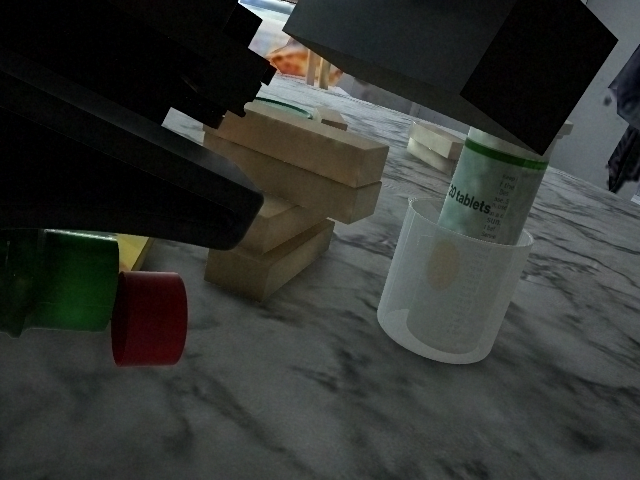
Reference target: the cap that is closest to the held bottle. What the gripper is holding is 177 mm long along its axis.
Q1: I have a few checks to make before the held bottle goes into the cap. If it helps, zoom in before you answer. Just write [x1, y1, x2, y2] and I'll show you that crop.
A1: [0, 160, 270, 430]
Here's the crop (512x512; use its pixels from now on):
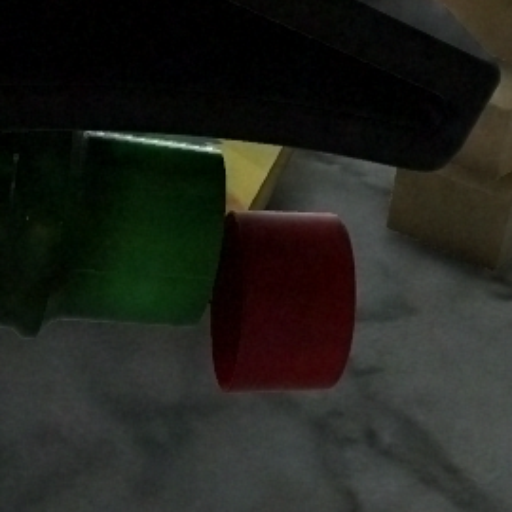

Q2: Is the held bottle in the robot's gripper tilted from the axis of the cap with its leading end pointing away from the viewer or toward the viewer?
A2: Away

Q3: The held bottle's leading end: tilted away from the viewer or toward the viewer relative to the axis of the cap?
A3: Away

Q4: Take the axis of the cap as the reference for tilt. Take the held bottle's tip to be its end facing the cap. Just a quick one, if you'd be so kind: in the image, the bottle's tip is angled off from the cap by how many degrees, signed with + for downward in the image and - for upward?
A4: +5°

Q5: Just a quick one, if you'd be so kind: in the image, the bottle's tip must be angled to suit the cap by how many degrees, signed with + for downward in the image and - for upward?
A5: -5°

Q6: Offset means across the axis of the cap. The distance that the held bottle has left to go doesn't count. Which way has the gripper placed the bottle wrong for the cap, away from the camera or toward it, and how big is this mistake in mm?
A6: Toward the camera, 5.3 mm.

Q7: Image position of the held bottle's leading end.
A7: [202, 236]

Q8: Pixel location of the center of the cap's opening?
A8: [226, 301]

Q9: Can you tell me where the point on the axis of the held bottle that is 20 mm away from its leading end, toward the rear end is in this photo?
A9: [23, 218]

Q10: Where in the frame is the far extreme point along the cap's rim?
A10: [211, 299]

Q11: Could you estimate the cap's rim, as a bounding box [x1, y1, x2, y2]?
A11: [211, 213, 243, 390]

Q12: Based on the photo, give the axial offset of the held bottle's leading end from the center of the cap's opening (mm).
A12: 4.1 mm

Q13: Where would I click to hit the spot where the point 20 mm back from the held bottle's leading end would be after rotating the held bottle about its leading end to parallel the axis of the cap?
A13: [21, 233]

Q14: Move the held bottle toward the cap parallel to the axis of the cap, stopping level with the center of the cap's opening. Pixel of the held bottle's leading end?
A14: [236, 237]

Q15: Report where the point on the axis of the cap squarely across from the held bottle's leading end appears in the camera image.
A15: [193, 301]
